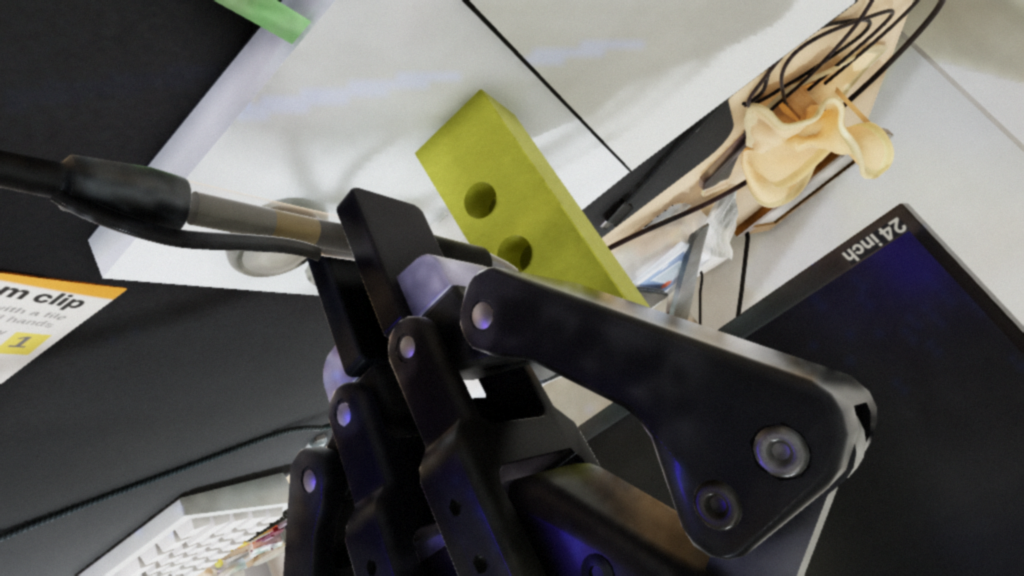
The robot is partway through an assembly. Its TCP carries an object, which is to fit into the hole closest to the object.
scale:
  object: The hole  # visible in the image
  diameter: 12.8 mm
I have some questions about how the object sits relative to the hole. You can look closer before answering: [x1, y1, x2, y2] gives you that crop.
[450, 200, 580, 330]
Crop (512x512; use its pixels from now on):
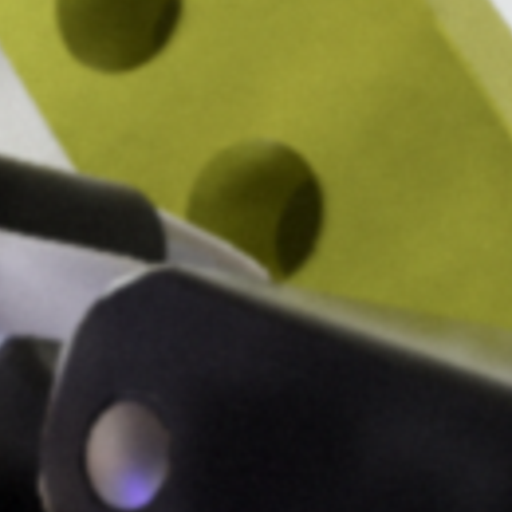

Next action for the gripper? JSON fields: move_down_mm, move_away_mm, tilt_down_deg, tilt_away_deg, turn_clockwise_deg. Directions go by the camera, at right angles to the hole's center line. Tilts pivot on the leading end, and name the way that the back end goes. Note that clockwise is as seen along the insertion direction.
{"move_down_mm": -6.0, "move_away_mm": 2.7, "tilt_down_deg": 0, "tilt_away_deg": -12, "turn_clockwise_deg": 0}

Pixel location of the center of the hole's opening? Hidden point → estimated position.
(253, 214)

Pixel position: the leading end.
(254, 288)

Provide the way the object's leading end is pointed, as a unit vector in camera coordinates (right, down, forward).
[0.62, 0.11, 0.77]

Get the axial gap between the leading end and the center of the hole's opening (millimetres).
2.0 mm

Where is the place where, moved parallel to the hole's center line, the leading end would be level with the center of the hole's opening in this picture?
(265, 291)
